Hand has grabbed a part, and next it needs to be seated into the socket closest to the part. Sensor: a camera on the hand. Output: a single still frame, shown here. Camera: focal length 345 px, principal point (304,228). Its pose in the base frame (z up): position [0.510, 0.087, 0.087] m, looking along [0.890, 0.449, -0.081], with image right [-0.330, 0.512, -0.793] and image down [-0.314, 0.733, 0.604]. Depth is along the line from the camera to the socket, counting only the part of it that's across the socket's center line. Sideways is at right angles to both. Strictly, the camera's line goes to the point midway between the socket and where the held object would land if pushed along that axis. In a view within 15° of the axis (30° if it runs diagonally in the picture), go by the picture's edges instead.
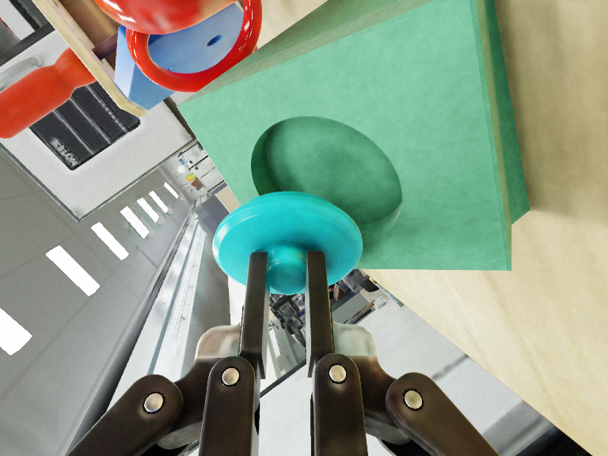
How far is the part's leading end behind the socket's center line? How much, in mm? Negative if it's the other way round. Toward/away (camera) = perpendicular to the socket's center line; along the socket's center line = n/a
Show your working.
Leading end at (288,234), socket at (321,190)
Gap along the axis ≈ 10.1 mm
Pushed straight in, it lands at (298,218)
Its miss has a component of 35.5 px away from the viewer
Scale that way ≈ 1.73 px/mm
Offset = 35.5 / 1.73 = 20.5 mm
Final answer: 20.5
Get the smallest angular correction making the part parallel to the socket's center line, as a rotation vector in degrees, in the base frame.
[11, 19, 9]
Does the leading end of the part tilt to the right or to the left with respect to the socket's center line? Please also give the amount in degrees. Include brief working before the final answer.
Leading end at (288,234)
20 mm back along its center line: (287,275)
If it were straight, that would be at (266,271)
The difference has a component of 20.8 px to the right
At about 2.74 px/mm, that's 20.8 / 2.74 = 7.6 mm
Its back end leans asin(7.6 / 20) = 22° that way, so its leading end points to the left
Final answer: 22° left
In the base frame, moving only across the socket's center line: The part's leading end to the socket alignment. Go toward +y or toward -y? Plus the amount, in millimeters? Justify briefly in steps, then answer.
Move to the right ≈ 1.8 mm, along [-0.43, 0.83, -0.36]
Move away from the viewer ≈ -20.6 mm, along [0.63, 0.56, 0.54]
y: 1.8 × 0.83 + -20.6 × 0.56 = -10.0 mm
Final answer: 10.0 mm -y
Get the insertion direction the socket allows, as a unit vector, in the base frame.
[0.65, 0.00, -0.76]
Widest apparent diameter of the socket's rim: 160 px
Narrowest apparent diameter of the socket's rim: 118 px
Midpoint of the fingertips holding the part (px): (287,267)
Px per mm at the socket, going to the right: 2.7
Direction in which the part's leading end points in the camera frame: [-0.01, -0.74, 0.68]
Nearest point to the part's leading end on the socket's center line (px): (311,206)
